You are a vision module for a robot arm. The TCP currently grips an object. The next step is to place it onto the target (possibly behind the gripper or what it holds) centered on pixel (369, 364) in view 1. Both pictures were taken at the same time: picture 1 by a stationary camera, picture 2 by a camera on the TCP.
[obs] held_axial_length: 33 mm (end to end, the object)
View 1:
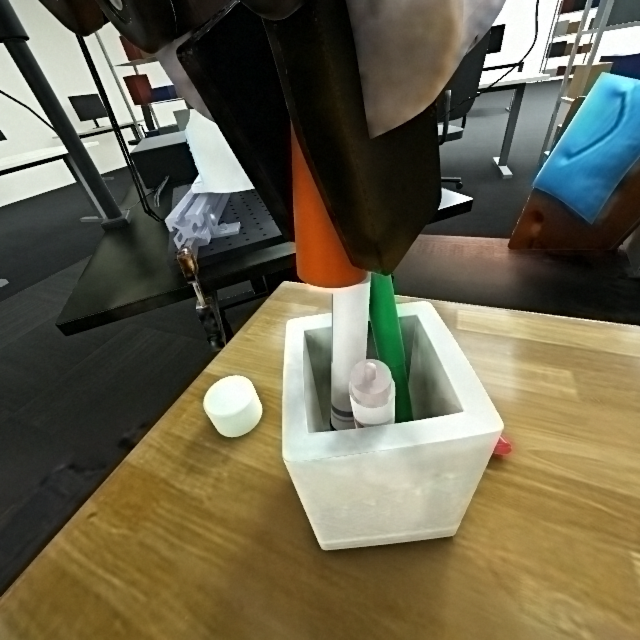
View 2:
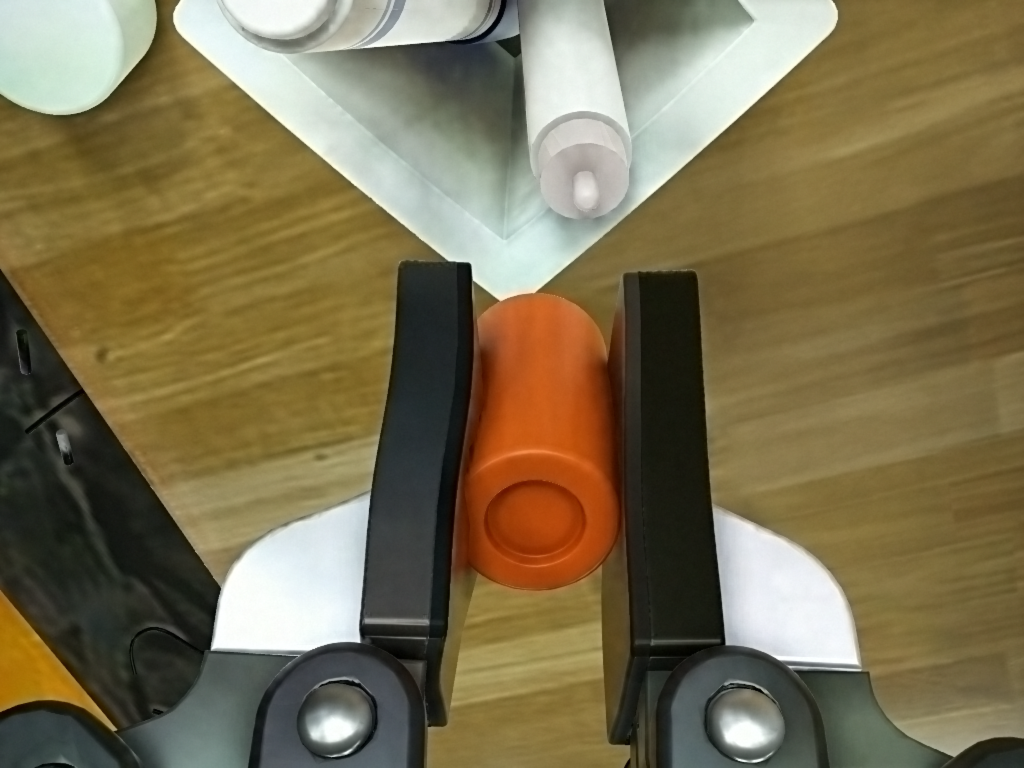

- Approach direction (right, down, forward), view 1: [0.13, 0.77, 0.63]
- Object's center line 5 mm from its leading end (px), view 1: (332, 251)
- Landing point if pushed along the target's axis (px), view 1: (343, 363)
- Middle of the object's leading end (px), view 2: (534, 358)
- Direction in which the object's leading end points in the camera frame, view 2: [0.02, -0.45, 0.89]
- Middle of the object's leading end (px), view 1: (332, 272)
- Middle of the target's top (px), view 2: (586, 202)
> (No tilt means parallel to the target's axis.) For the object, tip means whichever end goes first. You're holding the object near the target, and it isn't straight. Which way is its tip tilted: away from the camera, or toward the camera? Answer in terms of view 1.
toward
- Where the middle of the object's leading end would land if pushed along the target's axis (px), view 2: (537, 230)
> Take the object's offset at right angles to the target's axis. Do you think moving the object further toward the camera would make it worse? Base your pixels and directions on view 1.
No
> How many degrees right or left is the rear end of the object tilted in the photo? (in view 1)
6.3° right.
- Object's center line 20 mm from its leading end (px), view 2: (534, 448)
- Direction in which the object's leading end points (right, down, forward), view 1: [0.01, 0.84, 0.55]
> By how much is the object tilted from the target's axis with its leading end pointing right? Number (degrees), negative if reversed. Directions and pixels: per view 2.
-1.0
